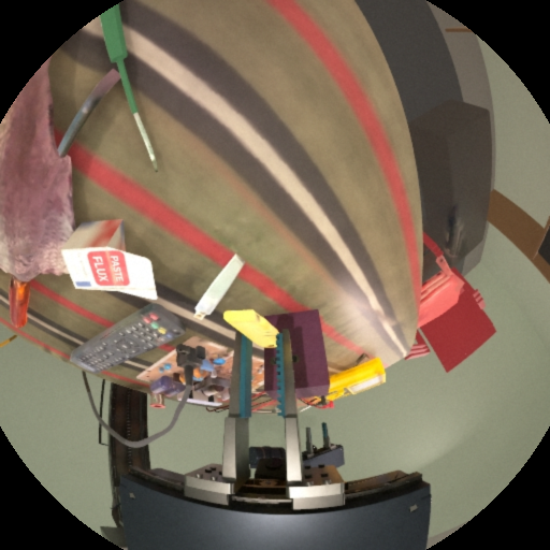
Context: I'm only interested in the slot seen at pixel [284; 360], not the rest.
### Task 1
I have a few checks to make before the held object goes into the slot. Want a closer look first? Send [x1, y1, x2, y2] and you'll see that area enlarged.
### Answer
[210, 260, 320, 370]
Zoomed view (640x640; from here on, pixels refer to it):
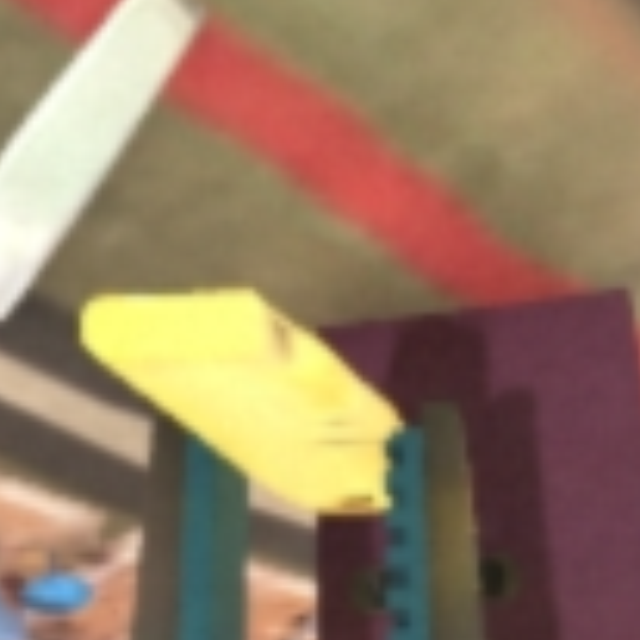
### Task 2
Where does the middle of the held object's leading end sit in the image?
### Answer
(373, 497)
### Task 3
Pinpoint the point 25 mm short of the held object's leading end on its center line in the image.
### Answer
(340, 467)
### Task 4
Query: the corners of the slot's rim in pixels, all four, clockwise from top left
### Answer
(365, 572), (502, 558), (505, 596), (365, 609)
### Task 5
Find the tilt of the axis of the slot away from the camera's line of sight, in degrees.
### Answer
22
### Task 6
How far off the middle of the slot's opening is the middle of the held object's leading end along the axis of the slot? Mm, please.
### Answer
19.9 mm
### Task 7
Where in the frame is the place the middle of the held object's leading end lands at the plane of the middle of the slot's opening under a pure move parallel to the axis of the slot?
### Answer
(396, 552)
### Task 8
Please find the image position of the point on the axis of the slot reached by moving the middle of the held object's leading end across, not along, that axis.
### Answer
(414, 531)
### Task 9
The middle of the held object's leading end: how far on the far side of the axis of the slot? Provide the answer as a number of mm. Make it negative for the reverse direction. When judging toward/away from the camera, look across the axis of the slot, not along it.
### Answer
7.2
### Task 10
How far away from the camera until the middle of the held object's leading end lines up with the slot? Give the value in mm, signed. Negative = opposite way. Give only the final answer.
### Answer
-7.2
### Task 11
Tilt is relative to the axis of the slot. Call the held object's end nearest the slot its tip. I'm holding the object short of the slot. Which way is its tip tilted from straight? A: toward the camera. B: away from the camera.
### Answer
B
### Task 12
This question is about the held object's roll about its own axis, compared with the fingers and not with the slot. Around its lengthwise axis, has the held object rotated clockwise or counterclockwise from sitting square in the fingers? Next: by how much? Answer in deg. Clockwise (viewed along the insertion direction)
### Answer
1° counterclockwise
